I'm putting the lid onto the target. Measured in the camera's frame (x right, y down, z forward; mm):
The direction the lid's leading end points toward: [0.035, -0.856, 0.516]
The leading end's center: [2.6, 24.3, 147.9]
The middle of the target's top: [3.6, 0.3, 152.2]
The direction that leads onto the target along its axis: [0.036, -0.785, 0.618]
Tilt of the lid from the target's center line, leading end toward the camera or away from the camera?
toward
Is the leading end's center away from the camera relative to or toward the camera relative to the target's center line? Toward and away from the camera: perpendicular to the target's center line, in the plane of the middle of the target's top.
away
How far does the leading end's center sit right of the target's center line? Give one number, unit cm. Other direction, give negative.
-0.03
